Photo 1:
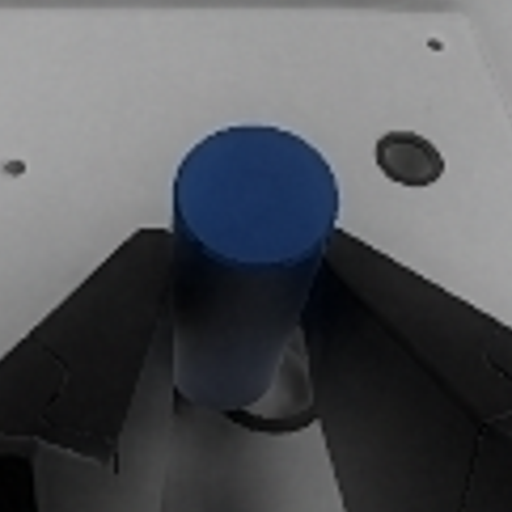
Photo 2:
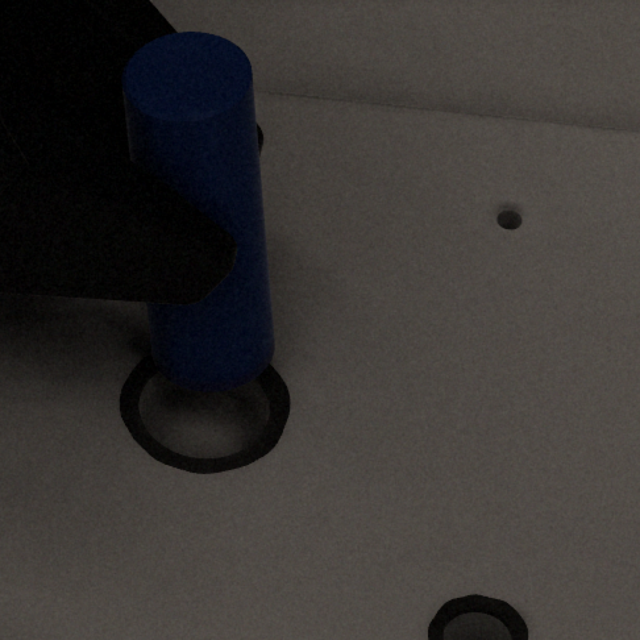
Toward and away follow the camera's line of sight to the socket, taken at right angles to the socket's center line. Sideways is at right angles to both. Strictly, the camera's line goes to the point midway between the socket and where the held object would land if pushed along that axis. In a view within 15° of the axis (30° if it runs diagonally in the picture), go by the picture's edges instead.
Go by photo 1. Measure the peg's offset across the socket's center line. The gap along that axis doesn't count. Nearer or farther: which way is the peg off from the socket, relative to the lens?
Nearer
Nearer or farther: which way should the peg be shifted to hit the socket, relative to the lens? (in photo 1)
Farther
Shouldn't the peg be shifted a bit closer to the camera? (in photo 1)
No
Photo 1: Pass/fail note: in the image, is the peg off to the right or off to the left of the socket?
Off to the left
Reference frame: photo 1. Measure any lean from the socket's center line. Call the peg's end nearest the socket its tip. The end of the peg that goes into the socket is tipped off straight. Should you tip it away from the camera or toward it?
toward
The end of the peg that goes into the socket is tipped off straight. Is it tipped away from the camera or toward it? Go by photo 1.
away
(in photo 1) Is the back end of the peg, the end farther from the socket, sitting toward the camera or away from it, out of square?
Toward the camera
